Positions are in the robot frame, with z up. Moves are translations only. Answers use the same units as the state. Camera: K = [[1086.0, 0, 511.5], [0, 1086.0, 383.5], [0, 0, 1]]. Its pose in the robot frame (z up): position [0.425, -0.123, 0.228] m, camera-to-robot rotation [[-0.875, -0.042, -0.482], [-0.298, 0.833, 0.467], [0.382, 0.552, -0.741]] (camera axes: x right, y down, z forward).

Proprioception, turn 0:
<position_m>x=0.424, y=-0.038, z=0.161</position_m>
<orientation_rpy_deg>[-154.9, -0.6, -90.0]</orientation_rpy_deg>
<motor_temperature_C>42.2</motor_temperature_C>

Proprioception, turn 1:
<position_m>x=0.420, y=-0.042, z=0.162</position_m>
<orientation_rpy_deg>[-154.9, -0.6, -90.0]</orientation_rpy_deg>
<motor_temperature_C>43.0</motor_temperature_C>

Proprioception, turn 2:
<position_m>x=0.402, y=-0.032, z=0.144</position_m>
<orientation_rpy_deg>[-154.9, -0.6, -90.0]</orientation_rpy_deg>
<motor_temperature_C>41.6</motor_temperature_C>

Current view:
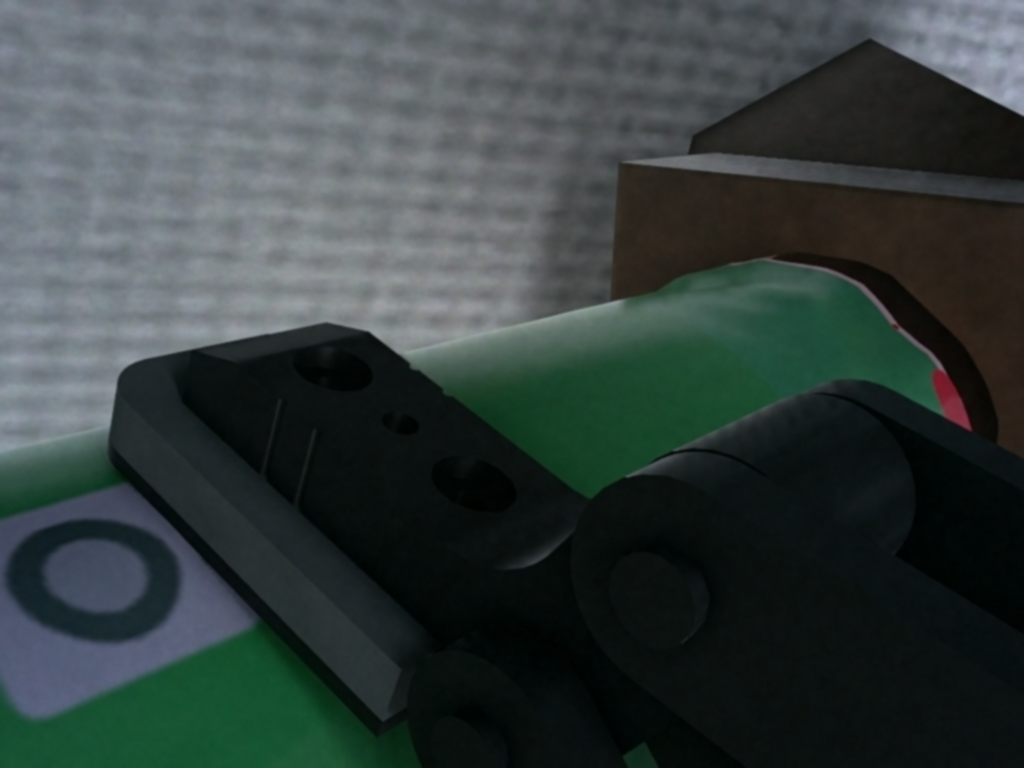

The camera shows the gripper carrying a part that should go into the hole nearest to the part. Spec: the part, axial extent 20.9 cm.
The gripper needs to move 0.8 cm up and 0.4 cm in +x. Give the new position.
x=0.406, y=-0.032, z=0.152
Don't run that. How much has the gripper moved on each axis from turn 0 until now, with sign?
x=-0.022, y=0.006, z=-0.017
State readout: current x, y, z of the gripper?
x=0.402, y=-0.032, z=0.144
